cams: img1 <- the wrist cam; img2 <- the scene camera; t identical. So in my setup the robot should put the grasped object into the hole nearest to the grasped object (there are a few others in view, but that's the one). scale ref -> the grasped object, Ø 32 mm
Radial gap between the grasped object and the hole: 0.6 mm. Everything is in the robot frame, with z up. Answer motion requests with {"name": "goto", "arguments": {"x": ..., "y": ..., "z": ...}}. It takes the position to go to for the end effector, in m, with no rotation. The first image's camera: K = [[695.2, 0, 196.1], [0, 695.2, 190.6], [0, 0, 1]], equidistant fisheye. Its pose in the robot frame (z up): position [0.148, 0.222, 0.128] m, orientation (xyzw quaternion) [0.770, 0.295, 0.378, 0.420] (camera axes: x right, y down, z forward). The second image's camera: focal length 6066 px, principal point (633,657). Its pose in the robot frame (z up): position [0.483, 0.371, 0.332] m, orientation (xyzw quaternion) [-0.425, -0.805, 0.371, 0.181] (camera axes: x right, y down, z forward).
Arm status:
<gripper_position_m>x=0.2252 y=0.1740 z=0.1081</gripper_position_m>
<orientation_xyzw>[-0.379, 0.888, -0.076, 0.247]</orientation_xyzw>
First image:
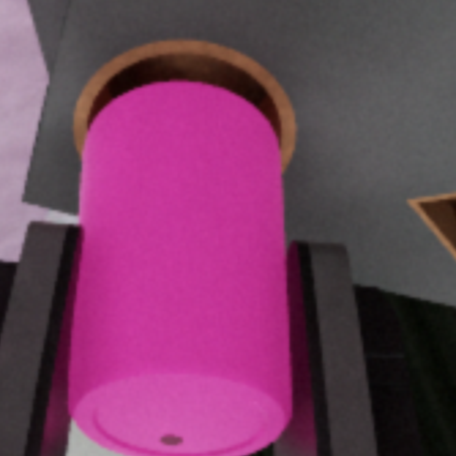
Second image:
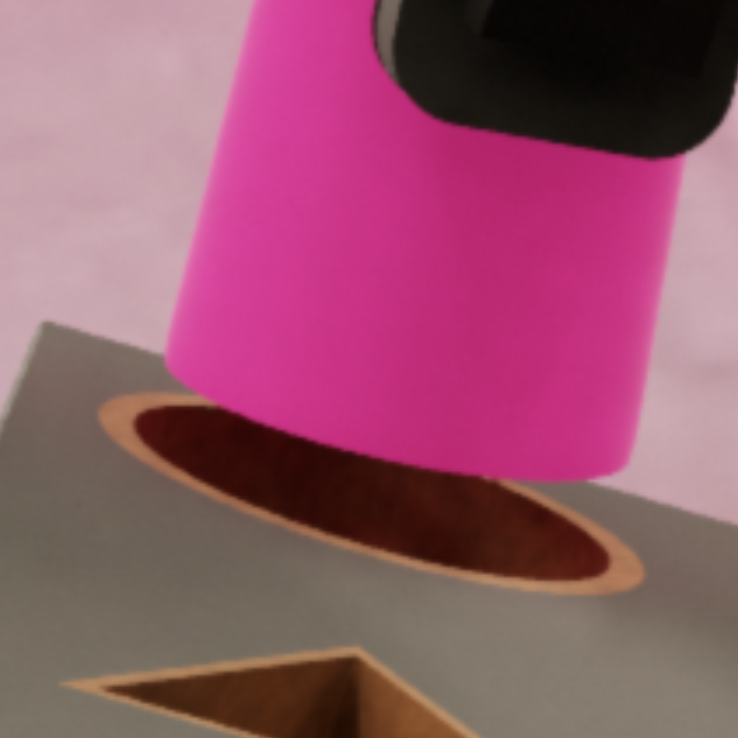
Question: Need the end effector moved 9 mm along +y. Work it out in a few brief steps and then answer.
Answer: Now at x=0.2252 y=0.1740 z=0.1081
Move by x=0.0000 y=0.0090 z=0.0000
x: 0.2252 + 0.0000 = 0.2252
y: 0.1740 + 0.0090 = 0.1830
z: 0.1081 + 0.0000 = 0.1081
So: {"name": "goto", "arguments": {"x": 0.2252, "y": 0.1830, "z": 0.1081}}
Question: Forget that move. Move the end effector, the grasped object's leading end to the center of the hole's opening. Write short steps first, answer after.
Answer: Now at x=0.2252 y=0.1740 z=0.1081
Move by x=0.0034 y=0.0002 z=-0.0049
x: 0.2252 + 0.0034 = 0.2286
y: 0.1740 + 0.0002 = 0.1742
z: 0.1081 - 0.0049 = 0.1032
So: {"name": "goto", "arguments": {"x": 0.2286, "y": 0.1742, "z": 0.1032}}
